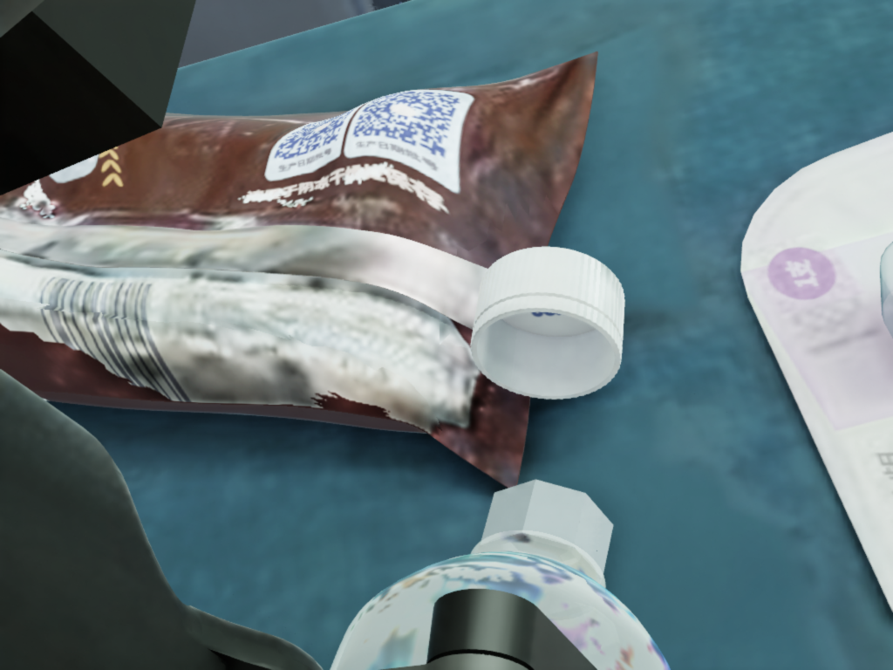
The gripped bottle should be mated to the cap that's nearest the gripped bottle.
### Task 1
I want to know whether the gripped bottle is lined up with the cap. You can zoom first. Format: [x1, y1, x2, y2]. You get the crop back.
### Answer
[330, 210, 790, 670]
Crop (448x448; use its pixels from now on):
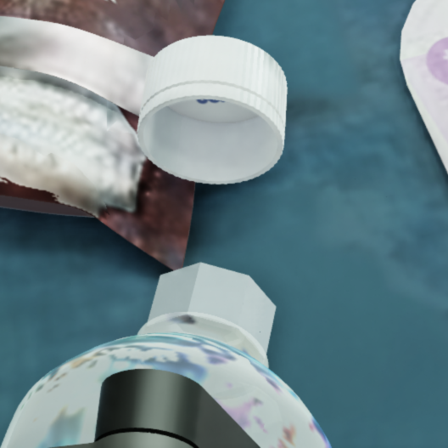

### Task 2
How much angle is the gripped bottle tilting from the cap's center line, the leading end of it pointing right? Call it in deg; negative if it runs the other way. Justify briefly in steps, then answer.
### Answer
Leading end at [213, 305]
10 mm back along its center line: [203, 345]
If it were straight, that would be at [209, 350]
The difference has a component of 5.6 px left
At about 5.23 px/mm, that's 5.6 / 5.23 = 1.1 mm
Its back end leans asin(1.1 / 10) = 6° that way, so its leading end points right
Final answer: +6

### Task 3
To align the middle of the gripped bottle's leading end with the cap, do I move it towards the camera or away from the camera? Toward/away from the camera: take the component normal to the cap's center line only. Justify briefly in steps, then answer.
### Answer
Leading end at [213, 305], cap at [209, 141]
Gap along the axis ≈ 35.6 mm
Pushed straight in, it lands at [228, 160]
Its miss has a component of 16.9 px away from the camera
Scale that way ≈ 2.91 px/mm
Offset = 16.9 / 2.91 = 5.8 mm
Final answer: Towards

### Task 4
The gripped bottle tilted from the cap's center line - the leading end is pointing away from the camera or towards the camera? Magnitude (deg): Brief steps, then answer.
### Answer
If it were straight, the gripped bottle would be seen about 58° from end-on
It's seen about 51° from end-on
Its back end leans 58 - 51 = 7° towards the camera, so its leading end points away from the camera
Final answer: Away, 7°
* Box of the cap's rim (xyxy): [143, 98, 277, 181]
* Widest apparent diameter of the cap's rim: 134 px
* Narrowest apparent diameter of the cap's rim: 81 px
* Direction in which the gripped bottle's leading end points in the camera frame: [0.22, -0.68, 0.70]
